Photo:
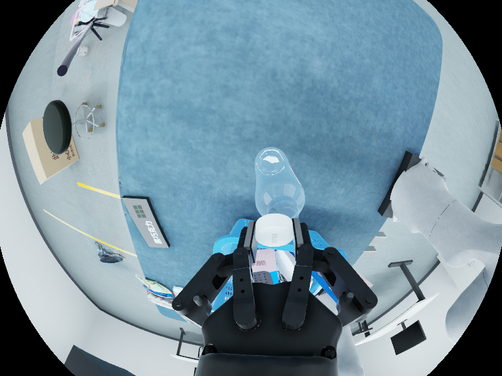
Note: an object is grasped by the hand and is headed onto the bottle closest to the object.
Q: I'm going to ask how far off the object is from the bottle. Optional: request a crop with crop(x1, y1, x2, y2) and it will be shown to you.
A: crop(230, 150, 330, 250)
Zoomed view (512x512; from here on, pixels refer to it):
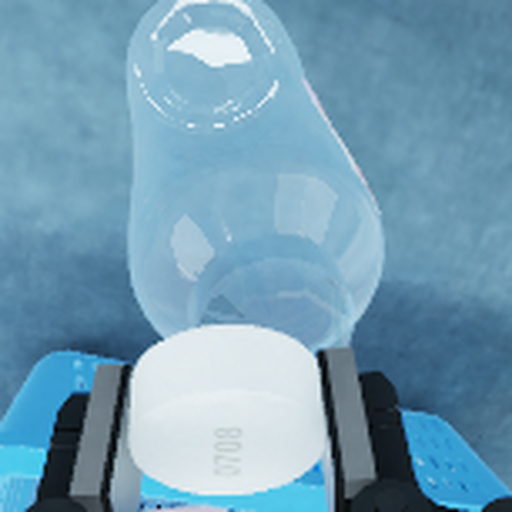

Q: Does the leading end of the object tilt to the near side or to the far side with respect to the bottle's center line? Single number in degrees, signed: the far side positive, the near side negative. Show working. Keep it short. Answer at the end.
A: If it were straight, the object would be seen about 40° from end-on
It's seen about 55° from end-on
Its back end leans 55 - 40 = 15° to the far side, so its leading end points to the near side
Final answer: -15

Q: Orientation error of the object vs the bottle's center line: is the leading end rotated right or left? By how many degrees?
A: 6 deg right
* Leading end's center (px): (226, 378)
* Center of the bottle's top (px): (279, 351)
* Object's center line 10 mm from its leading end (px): (227, 422)
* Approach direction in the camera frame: [0.01, -0.47, 0.88]
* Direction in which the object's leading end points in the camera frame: [0.06, -0.69, 0.72]
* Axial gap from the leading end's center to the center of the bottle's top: 7.4 mm
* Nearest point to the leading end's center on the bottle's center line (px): (285, 374)
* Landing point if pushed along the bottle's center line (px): (222, 354)
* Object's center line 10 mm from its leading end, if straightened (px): (230, 413)
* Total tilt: 16 deg
